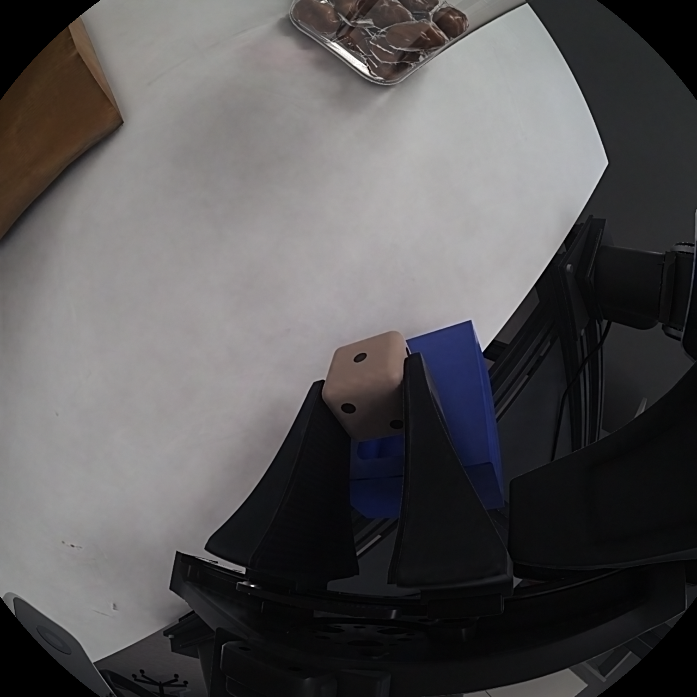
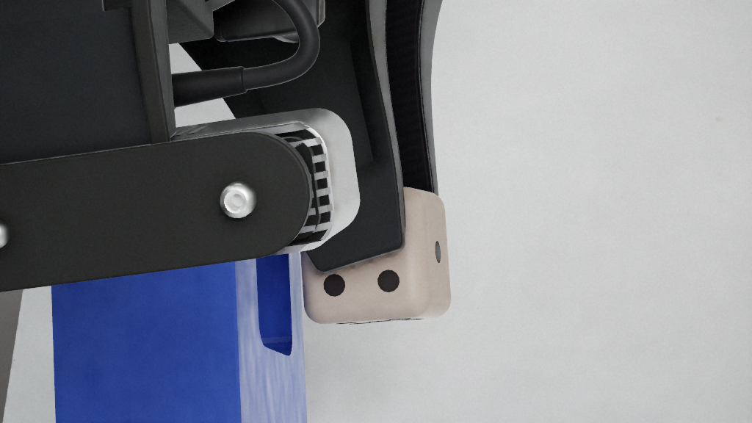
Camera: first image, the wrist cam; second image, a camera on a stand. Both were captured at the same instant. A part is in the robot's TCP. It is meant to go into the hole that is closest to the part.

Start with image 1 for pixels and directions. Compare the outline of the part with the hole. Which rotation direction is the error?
Counterclockwise
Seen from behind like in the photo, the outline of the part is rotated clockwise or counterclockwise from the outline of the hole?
counterclockwise
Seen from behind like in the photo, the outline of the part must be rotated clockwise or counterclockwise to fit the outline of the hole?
clockwise
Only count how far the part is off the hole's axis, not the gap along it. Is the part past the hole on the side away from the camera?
No
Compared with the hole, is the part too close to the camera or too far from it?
Too close
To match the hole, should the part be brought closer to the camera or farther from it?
Farther
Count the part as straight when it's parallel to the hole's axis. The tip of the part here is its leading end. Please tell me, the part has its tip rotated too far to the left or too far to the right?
Too far to the left.
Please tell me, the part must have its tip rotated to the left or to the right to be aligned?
To the right.
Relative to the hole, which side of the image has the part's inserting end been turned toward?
Left
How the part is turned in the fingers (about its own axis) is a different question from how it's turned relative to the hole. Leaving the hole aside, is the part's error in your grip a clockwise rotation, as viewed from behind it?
No
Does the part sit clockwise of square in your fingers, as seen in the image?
No
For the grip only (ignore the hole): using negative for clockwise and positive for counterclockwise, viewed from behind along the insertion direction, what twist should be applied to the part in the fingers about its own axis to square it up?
-2°
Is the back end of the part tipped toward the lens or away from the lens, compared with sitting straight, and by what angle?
Toward the lens, 2°
